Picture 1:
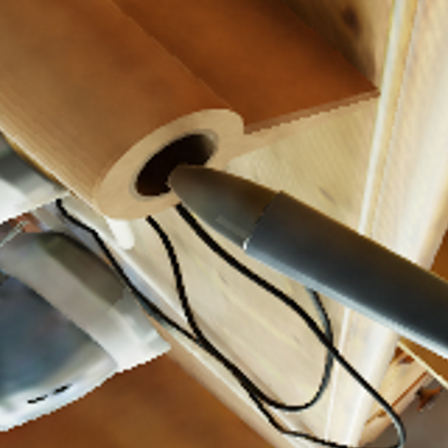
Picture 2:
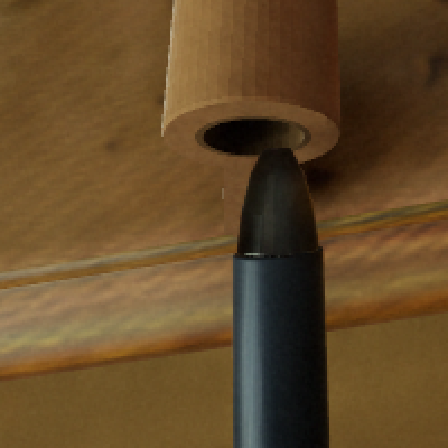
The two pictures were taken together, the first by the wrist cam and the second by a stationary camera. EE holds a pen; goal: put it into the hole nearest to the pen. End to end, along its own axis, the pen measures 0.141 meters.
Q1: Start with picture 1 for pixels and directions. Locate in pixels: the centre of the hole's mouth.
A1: (176, 165)
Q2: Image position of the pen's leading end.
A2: (173, 173)
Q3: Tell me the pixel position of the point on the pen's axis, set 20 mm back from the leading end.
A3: (317, 250)
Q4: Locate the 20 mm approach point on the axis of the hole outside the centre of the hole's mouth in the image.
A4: (288, 262)
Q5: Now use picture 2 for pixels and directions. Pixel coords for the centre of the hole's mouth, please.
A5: (254, 138)
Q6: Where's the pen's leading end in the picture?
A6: (276, 146)
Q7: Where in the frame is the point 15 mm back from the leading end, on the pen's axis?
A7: (278, 275)
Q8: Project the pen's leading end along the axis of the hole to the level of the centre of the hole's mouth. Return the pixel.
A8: (277, 127)
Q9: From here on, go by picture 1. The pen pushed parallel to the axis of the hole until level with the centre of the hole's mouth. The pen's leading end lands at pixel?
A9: (158, 160)
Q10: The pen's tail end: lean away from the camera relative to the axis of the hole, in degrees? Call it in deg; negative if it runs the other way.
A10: 7
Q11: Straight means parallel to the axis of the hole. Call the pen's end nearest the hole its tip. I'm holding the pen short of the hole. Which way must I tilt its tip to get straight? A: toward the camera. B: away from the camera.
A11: B
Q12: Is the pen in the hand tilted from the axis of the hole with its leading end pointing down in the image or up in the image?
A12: Down
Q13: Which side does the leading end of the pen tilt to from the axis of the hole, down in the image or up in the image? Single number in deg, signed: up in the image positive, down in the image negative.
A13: -14
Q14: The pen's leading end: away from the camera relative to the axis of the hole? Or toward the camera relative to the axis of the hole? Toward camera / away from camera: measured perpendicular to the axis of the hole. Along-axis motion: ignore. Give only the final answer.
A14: Toward
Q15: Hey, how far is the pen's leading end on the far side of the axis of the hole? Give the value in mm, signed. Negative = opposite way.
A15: -3.9
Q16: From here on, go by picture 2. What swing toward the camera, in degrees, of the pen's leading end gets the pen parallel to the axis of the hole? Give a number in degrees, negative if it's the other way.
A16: -15
